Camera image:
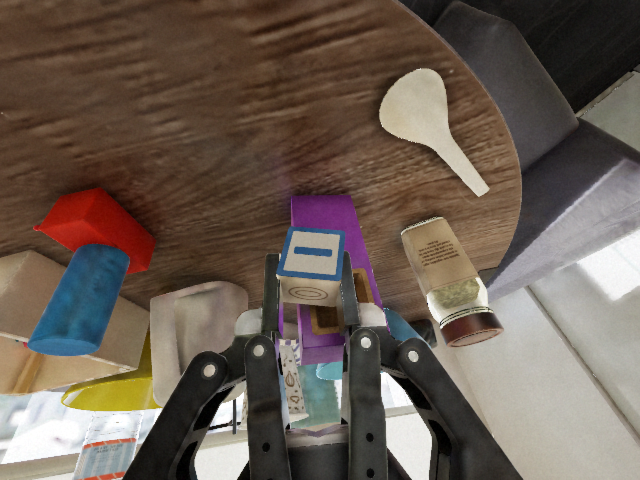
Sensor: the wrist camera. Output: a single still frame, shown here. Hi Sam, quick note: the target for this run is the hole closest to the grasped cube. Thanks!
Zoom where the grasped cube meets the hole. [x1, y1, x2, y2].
[200, 160, 390, 350]
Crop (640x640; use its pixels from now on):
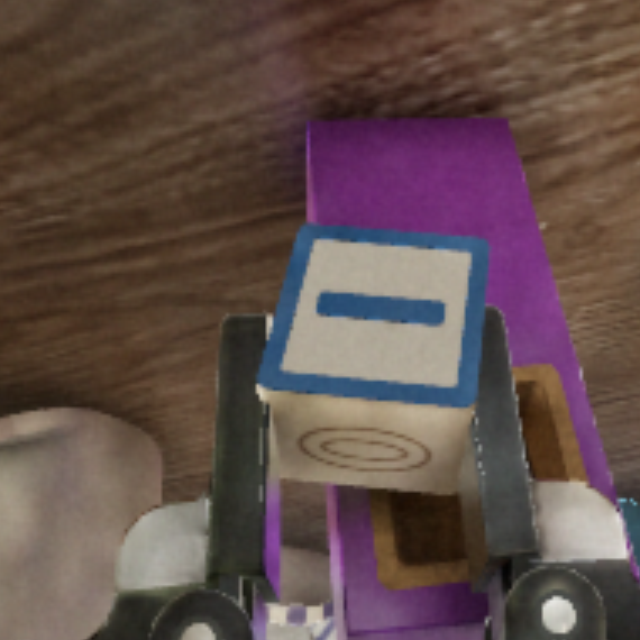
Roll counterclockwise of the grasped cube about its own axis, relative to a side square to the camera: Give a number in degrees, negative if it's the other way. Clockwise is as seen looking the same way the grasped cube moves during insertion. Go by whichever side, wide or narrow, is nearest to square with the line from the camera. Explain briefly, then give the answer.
Across its leading end, its midline runs from x=293, y=399 to x=464, y=420
Square to the camera, that would run from x=292, y=411 to x=464, y=408
So it's rolled about 9° clockwise
Answer: -9
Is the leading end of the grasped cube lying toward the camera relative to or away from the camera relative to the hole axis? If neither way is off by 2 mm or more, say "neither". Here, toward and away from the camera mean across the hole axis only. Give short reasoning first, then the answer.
Leading end at x=378, y=409, hole at x=476, y=466
Gap along the axis ≈ 3.5 mm
Pushed straight in, it lands at x=377, y=419
Its miss has a component of 22.2 px away from the camera
Scale that way ≈ 5.22 px/mm
Offset = 22.2 / 5.22 = 4.3 mm
Answer: Away
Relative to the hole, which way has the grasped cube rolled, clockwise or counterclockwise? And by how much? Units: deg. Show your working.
Across its leading end, its midline runs from x=293, y=399 to x=464, y=420
Matched to the hole, that would run from x=292, y=418 to x=463, y=401
So it's rolled about 14° clockwise
Answer: Clockwise, 14°
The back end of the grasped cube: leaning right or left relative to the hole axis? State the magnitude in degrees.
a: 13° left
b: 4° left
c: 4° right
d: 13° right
b
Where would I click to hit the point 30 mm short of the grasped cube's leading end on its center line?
x=377, y=303
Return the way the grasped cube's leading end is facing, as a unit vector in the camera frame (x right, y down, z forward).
[-0.02, 0.63, 0.77]
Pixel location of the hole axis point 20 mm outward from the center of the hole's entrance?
x=496, y=404
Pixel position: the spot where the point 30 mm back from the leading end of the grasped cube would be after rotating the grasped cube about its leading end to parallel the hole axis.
x=392, y=302
